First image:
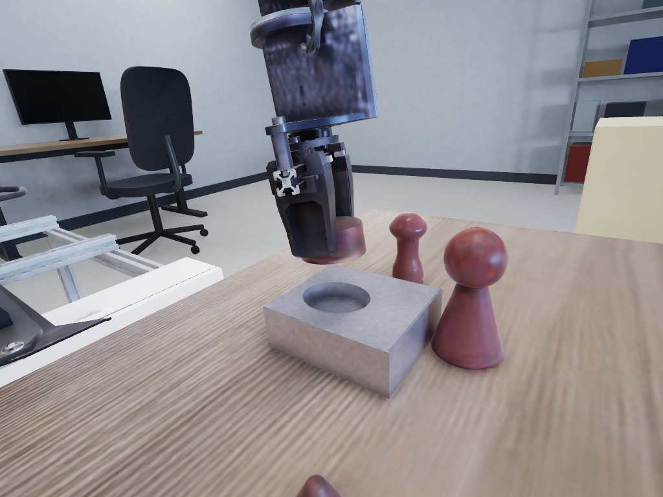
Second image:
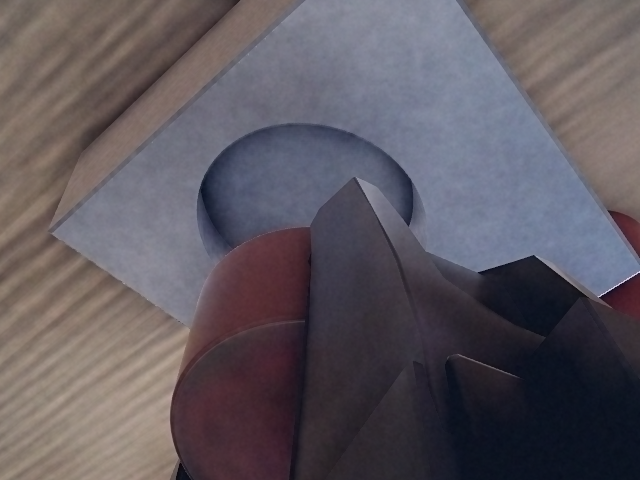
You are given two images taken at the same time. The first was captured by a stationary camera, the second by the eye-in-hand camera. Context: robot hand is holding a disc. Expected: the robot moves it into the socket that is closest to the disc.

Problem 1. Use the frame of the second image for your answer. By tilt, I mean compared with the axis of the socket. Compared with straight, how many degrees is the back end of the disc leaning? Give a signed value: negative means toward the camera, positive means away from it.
-5°

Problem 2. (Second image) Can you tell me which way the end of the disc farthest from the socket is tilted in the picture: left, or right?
Left
